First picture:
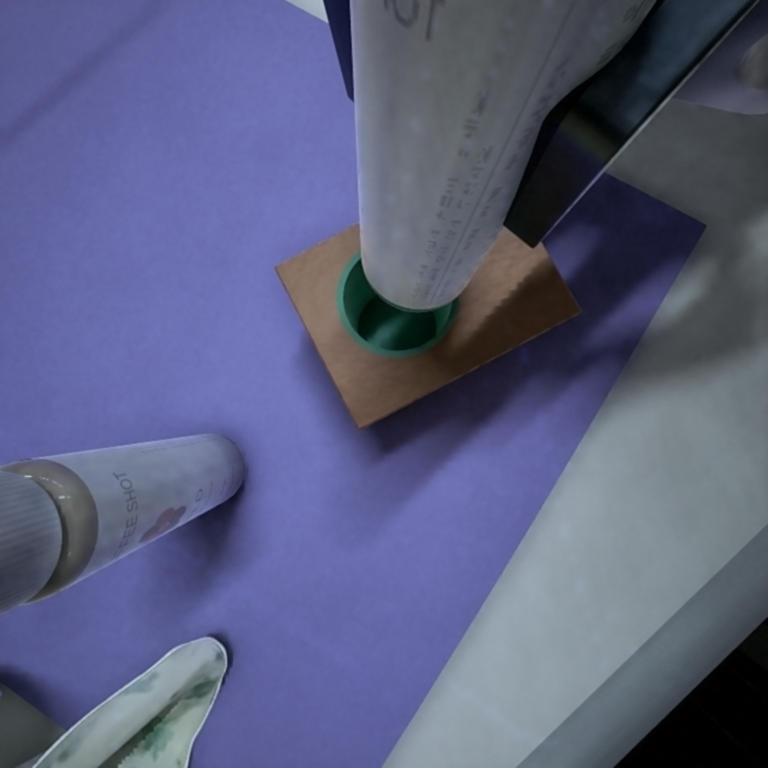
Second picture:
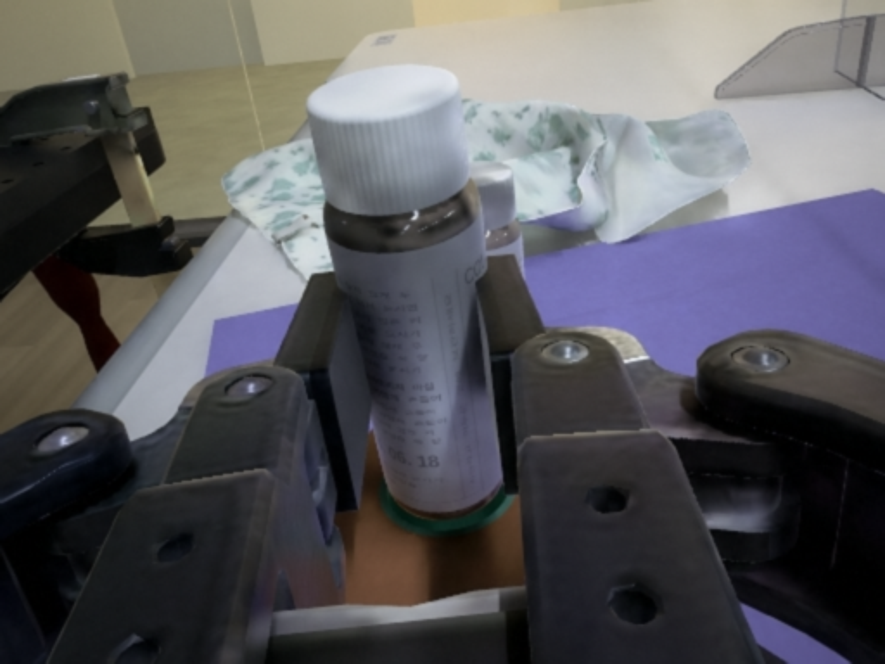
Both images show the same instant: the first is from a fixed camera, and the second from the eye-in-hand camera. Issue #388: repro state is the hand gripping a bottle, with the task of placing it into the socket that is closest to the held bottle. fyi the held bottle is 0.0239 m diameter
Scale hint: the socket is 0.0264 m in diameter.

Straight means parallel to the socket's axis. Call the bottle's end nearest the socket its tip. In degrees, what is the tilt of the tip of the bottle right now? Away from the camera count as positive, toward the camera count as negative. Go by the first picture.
-5°

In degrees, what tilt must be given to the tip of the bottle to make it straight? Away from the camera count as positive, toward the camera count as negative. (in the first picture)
+5°

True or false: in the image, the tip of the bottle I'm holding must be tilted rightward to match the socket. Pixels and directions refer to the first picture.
True

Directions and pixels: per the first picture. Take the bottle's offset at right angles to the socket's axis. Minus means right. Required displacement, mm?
3.6 mm

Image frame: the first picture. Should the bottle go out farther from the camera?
No

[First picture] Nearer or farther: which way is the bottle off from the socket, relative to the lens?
Farther
